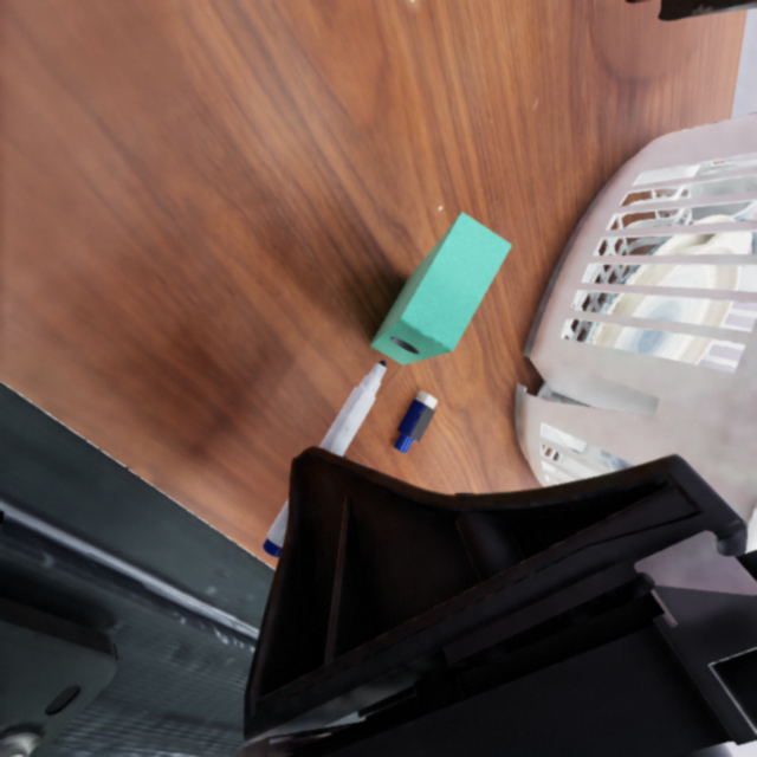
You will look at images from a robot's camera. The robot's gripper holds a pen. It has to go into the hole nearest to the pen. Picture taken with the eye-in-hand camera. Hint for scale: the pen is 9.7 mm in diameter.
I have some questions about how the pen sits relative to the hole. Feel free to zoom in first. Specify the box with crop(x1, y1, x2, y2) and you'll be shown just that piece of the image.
crop(320, 290, 460, 430)
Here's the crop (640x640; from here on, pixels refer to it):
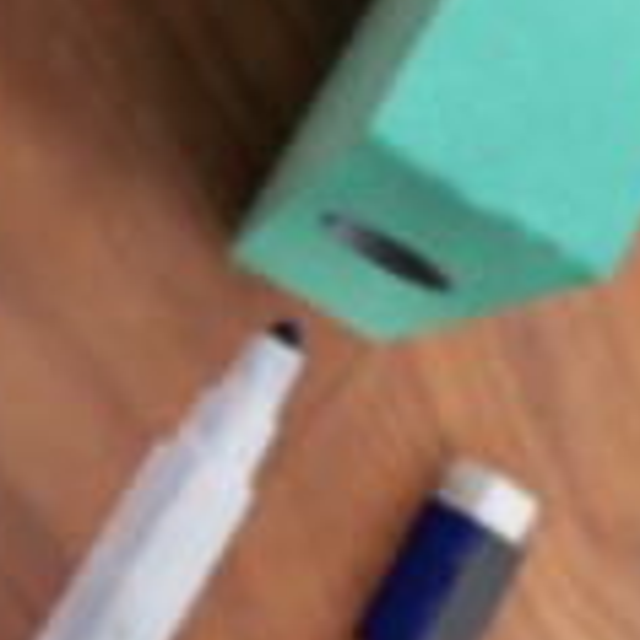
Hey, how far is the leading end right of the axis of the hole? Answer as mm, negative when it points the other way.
-4.4
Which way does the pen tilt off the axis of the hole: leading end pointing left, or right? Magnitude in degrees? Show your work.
Leading end at (291, 323)
30 mm back along its center line: (119, 613)
If it were straight, that would be at (122, 615)
The difference has a component of 3.7 px left
At about 11.45 px/mm, that's 3.7 / 11.45 = 0.3 mm
Its rear end leans asin(0.3 / 30) = 1° that way, so its leading end points right
Answer: 1° right
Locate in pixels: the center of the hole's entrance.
(387, 254)
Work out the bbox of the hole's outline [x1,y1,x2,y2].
[329, 219, 446, 288]
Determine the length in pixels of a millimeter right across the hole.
10.8
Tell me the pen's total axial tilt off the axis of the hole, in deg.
4
